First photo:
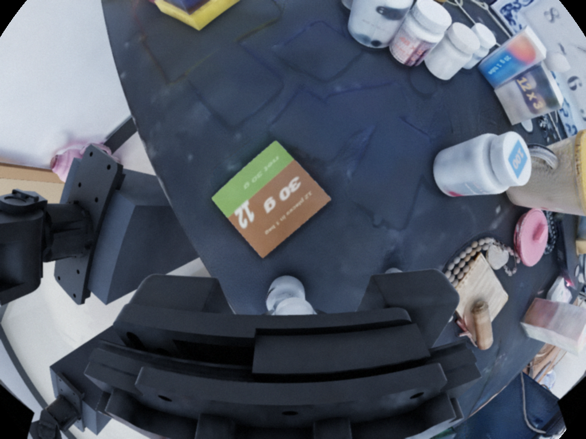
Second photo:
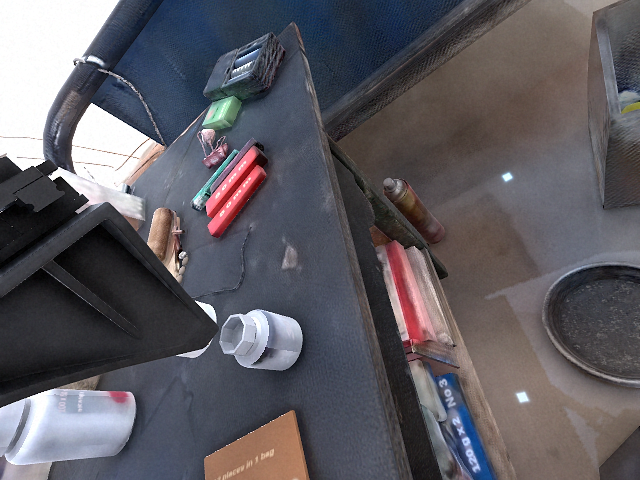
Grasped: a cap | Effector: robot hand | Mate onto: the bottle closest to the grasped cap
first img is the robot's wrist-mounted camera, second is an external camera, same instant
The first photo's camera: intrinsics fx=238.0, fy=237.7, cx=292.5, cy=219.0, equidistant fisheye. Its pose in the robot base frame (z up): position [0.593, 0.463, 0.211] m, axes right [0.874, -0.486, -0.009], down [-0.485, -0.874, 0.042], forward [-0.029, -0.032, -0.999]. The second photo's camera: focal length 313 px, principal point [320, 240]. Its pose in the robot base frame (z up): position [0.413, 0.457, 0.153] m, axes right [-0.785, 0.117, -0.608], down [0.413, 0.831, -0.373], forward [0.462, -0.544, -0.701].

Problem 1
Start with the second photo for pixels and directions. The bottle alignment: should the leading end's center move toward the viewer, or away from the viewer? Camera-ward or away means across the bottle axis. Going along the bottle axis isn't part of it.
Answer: Toward
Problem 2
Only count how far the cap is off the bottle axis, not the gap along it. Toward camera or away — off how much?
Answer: 7.7 mm away from the camera.
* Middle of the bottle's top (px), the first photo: [284, 309]
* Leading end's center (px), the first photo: [294, 314]
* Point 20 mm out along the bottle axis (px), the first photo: [283, 321]
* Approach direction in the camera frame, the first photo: [0.01, -0.04, 1.00]
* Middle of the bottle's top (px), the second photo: [232, 333]
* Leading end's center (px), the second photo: [202, 330]
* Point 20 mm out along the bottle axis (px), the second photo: [199, 326]
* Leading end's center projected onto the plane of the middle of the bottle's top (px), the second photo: [223, 334]
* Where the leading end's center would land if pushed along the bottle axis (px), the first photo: [294, 306]
